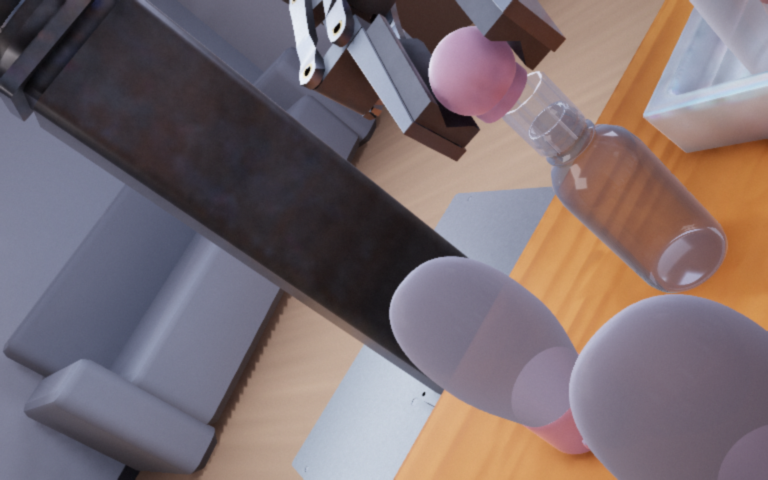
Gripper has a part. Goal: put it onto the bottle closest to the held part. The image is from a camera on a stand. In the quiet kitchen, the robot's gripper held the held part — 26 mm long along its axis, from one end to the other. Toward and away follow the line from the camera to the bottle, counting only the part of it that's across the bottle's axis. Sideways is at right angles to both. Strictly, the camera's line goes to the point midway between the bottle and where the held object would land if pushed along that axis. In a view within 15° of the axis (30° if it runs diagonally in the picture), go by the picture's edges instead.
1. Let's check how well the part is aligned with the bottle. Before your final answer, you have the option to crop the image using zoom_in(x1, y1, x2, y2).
zoom_in(400, 30, 590, 220)
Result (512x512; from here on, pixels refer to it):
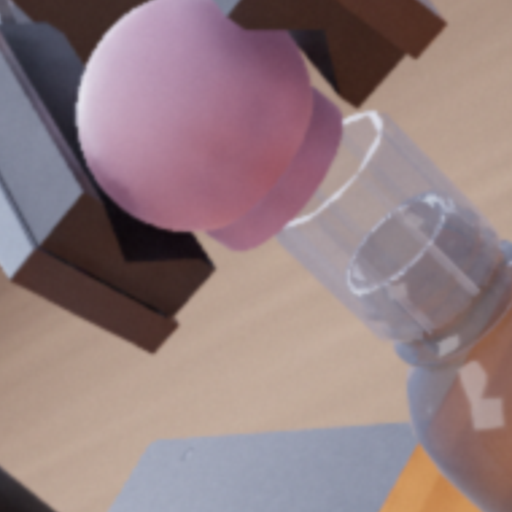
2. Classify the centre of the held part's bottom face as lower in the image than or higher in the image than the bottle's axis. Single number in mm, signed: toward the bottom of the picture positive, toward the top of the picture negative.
+3.8
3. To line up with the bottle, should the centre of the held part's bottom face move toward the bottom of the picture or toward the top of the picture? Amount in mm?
3.8 mm up
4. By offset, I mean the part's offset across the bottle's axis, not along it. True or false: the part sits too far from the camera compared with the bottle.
False
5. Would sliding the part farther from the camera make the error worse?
No
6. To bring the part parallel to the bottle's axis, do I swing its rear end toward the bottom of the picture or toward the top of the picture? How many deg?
7° up
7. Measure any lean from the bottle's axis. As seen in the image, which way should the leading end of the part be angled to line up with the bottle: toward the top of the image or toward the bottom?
bottom
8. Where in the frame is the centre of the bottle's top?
(324, 169)
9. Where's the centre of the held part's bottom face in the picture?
(281, 177)
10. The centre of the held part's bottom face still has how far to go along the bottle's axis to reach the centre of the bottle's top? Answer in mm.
4.9 mm
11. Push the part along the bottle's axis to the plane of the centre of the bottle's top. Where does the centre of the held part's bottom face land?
(310, 206)
